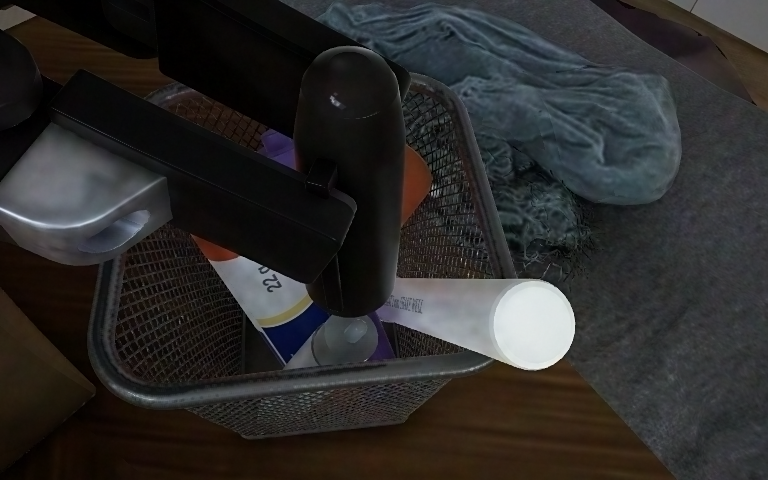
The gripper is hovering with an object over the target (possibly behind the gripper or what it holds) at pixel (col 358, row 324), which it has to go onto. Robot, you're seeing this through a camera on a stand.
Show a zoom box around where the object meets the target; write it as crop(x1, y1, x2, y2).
crop(260, 190, 430, 360)
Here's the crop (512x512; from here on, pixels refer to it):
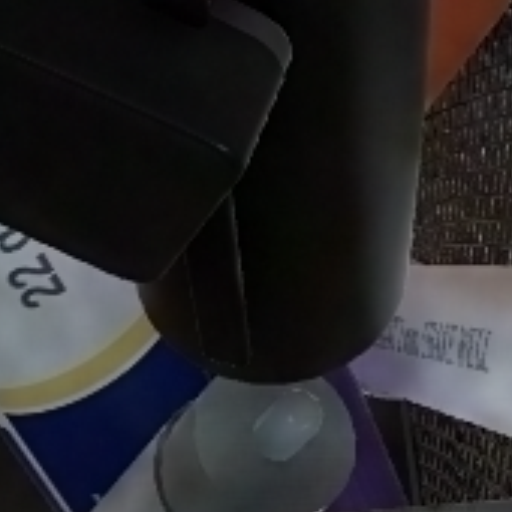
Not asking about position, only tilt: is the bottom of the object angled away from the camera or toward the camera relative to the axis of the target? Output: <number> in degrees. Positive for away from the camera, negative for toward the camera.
1
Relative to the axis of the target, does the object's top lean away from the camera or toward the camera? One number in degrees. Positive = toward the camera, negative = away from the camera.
1
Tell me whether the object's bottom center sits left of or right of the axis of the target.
left
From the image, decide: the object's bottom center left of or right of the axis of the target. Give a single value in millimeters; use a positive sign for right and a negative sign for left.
-2.0
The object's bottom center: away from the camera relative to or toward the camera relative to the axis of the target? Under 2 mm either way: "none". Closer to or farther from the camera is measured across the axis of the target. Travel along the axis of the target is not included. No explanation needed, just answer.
none
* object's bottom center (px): (271, 261)
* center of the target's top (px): (297, 406)
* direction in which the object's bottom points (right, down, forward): [-0.05, 0.54, 0.84]
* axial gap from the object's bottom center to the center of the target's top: 22.2 mm
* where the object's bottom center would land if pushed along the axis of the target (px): (272, 400)
